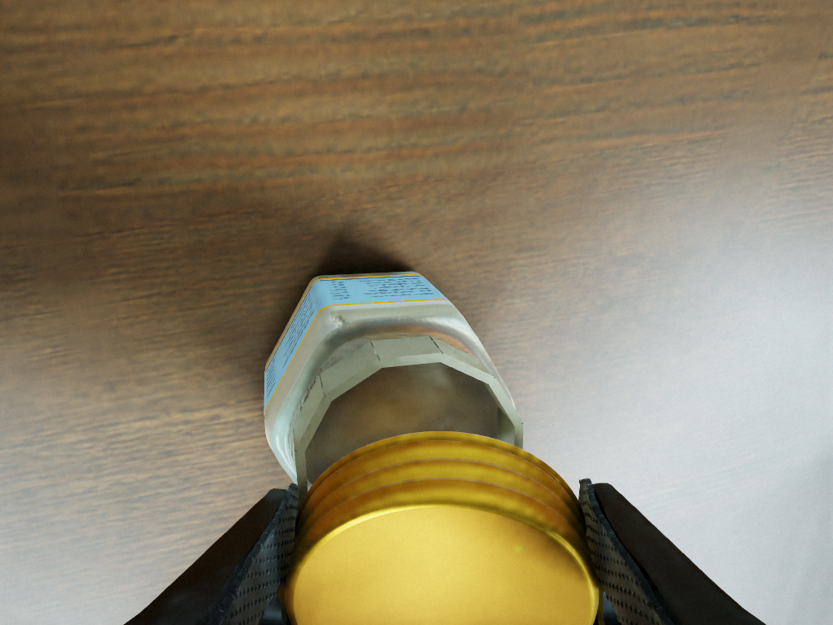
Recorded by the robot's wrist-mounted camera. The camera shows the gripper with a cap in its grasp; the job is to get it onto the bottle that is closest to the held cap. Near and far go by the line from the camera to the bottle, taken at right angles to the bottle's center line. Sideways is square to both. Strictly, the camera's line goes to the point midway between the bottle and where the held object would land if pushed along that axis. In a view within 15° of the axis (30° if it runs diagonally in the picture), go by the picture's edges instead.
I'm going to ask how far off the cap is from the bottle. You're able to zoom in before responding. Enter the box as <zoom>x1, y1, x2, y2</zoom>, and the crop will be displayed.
<zoom>170, 135, 660, 625</zoom>
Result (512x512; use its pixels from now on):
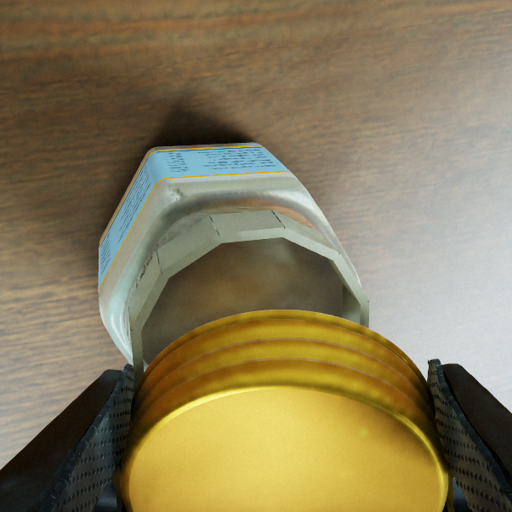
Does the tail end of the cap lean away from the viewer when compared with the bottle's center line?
yes
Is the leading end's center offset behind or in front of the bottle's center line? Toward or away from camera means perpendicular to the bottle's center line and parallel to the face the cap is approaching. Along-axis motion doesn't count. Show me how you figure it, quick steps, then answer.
Leading end at (282, 424), bottle at (255, 344)
Gap along the axis ≈ 7.3 mm
Pushed straight on, it lands at (269, 394)
Its miss has a component of 52.2 px away from the viewer
Scale that way ≈ 5.97 px/mm
Offset = 52.2 / 5.97 = 8.7 mm
=> behind
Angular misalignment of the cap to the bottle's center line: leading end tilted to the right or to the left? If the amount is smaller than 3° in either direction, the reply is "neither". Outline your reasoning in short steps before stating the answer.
Leading end at (282, 424)
10 mm back along its center line: (282, 489)
If it were straight, that would be at (302, 473)
The difference has a component of 24.5 px to the left
At about 8.22 px/mm, that's 24.5 / 8.22 = 3.0 mm
Its tail end leans asin(3.0 / 10) = 17° that way, so its leading end points to the right
=> right
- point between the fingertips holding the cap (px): (282, 405)
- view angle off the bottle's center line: 31°
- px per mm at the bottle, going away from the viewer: 6.1
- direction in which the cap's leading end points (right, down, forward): [0.02, -0.49, 0.87]
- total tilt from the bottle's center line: 19°
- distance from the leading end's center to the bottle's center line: 8.8 mm
